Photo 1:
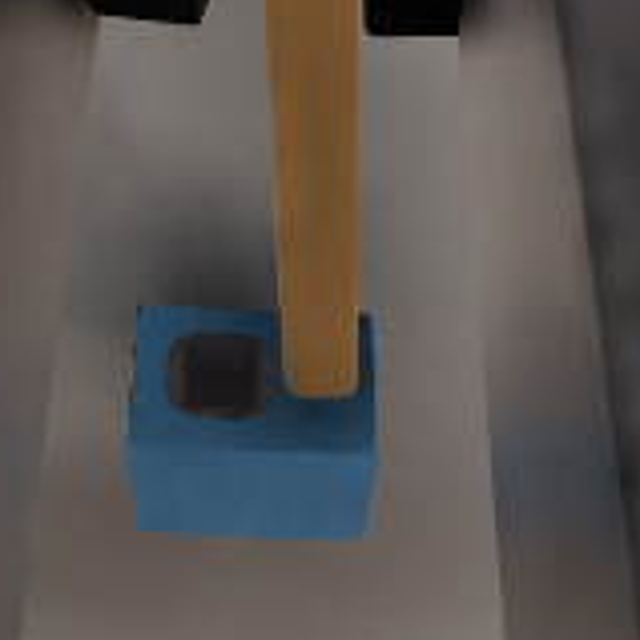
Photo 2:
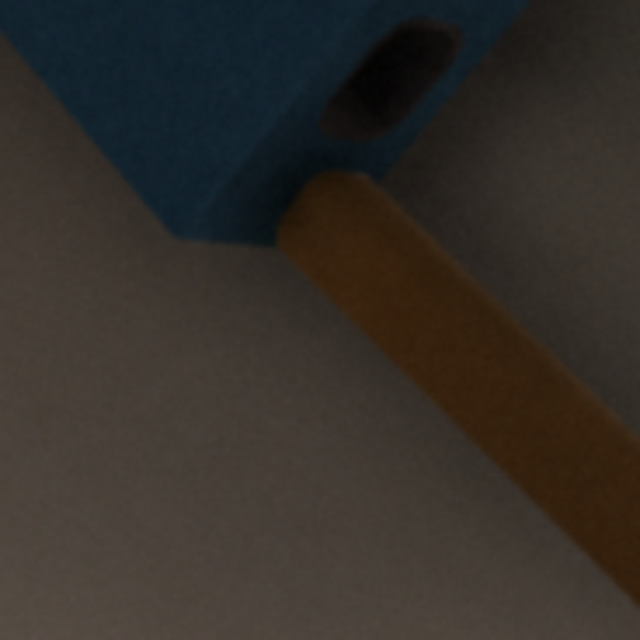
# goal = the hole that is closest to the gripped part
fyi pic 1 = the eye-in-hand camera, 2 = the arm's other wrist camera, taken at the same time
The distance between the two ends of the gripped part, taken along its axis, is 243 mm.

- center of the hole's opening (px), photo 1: (220, 375)
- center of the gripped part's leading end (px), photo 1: (321, 373)
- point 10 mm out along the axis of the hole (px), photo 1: (220, 329)
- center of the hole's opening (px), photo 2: (392, 81)
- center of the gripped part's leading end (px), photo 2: (314, 203)
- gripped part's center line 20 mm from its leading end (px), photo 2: (520, 404)
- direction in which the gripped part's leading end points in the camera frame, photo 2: [-0.67, -0.66, 0.33]
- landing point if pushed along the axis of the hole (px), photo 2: (302, 189)
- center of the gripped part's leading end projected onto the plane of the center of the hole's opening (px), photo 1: (320, 379)
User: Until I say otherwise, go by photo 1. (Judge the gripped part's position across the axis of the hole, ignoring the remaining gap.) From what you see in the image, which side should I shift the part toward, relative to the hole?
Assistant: The left
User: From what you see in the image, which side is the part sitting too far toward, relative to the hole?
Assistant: The right
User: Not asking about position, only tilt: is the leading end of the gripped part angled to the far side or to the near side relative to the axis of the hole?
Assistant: near side
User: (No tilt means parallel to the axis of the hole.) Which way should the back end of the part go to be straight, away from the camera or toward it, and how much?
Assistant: Toward the camera, 2 degrees.
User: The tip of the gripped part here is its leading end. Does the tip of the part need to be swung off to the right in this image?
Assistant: No.
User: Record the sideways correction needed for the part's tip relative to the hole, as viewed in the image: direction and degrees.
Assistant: Left, 4°
